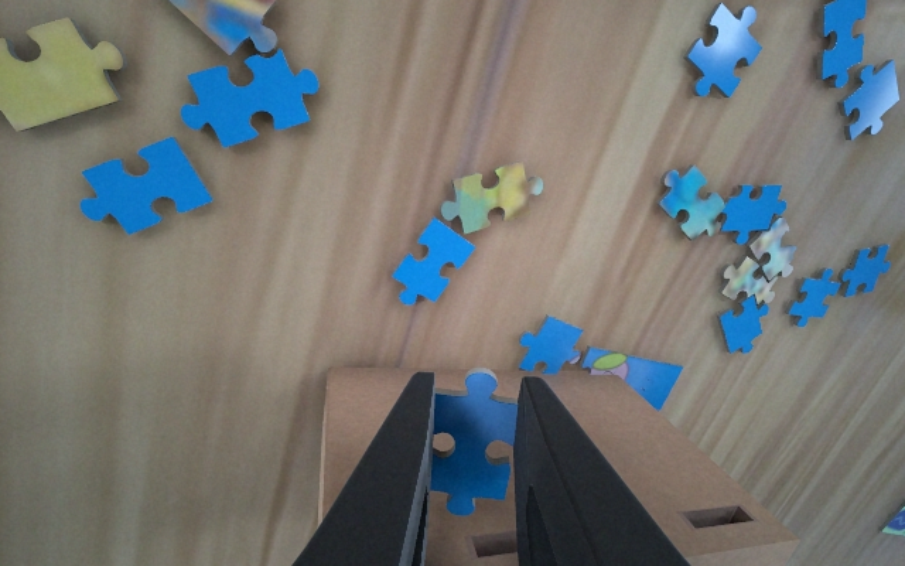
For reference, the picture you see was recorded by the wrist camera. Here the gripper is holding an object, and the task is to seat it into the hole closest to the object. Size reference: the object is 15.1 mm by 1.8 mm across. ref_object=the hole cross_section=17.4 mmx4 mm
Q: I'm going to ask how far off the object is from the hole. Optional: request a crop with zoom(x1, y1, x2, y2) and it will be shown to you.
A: zoom(250, 186, 630, 566)
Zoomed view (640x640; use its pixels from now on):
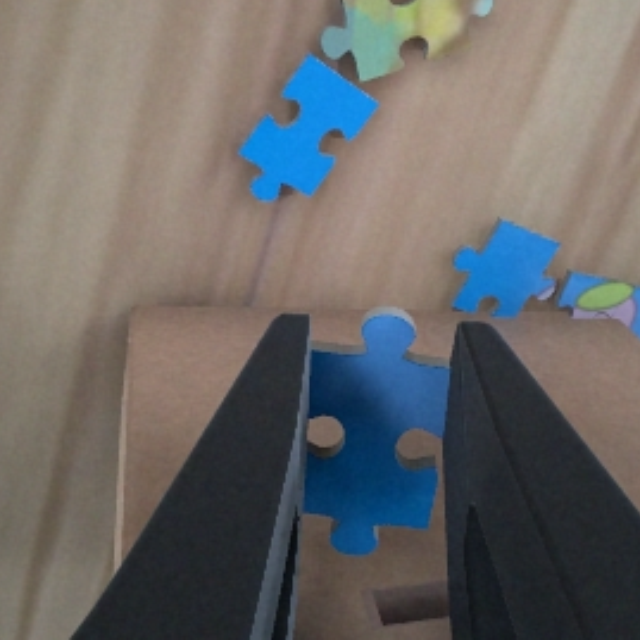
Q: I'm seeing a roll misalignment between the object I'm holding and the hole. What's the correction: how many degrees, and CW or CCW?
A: 17.8° CCW
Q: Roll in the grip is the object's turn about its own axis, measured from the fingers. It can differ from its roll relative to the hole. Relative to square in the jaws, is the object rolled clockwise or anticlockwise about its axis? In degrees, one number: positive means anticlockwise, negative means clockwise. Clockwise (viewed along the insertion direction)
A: -1.7
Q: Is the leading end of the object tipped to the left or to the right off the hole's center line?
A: right
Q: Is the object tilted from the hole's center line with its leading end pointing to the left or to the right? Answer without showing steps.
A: right
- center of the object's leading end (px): x=351, y=548
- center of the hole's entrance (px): x=449, y=598
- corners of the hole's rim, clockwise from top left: x=371, y=590, x=508, y=574, x=525, y=606, x=382, y=625
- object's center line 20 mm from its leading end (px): x=376, y=397
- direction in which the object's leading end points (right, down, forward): [-0.12, 0.94, 0.32]
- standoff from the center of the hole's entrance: 4.9 mm
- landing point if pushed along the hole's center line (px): x=343, y=581
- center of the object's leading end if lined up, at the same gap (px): x=459, y=566
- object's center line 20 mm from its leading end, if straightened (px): x=388, y=399
